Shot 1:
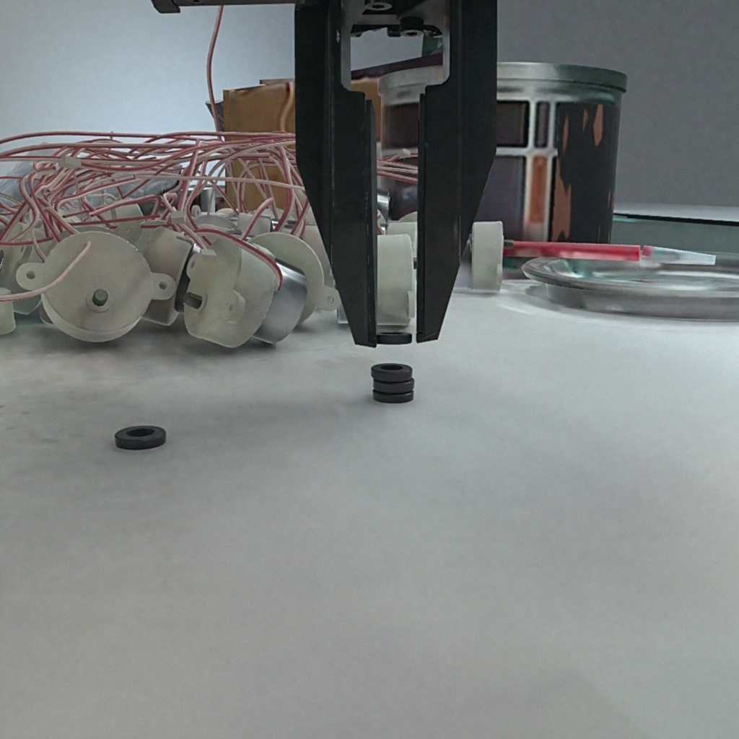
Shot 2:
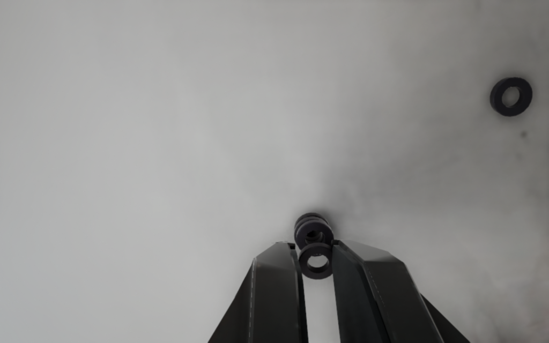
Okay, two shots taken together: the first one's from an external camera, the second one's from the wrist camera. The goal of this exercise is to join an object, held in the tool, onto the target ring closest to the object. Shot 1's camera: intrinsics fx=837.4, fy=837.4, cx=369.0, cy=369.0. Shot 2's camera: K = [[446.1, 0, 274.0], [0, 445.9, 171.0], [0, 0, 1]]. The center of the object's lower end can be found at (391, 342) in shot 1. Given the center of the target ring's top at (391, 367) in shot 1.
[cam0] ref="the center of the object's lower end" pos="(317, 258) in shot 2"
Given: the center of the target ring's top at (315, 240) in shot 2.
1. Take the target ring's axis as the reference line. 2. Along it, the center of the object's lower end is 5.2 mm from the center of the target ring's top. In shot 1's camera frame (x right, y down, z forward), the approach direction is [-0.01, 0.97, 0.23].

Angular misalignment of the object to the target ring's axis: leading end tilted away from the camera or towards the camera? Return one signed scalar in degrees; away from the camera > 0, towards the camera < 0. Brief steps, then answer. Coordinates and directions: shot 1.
Leading end at (391, 342)
10 mm back along its center line: (391, 298)
If it were straight, that would be at (391, 299)
The difference has a component of 0.6 px away from the camera
At about 0.63 px/mm, that's 0.6 / 0.63 = 1.0 mm
Its back end leans asin(1.0 / 10) = 6° that way, so its leading end points towards the camera
=> -6

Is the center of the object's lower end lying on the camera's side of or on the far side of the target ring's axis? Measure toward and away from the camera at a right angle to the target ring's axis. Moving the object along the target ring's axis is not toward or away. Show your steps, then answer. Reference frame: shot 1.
Shot 1: leading end at (391, 342), target ring at (391, 367)
Shot 2: leading end at (317, 258), target ring at (315, 240)
Let g be the gap along the axis, d the offset away from shot 1's camera, and s the offset to the right in shot 1
s ≈ -0.2 mm
In shot 1 it looks 5.6 mm out along the axis: 0.97 g + 0.22 d = 5.6
In shot 2 it looks 4.5 mm out along the axis: 0.43 g + 0.89 d - 0.16 s = 4.5
Solving: g = 5.2 mm, d = 2.5 mm
=> far side
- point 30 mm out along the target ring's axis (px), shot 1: (393, 233)
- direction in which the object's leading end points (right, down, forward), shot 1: [-0.01, 0.99, 0.13]
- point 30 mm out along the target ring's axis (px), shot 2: (327, 309)
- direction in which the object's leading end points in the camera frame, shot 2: [0.01, -0.37, 0.93]
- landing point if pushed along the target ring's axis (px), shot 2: (315, 249)
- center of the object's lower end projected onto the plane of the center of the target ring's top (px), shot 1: (390, 365)
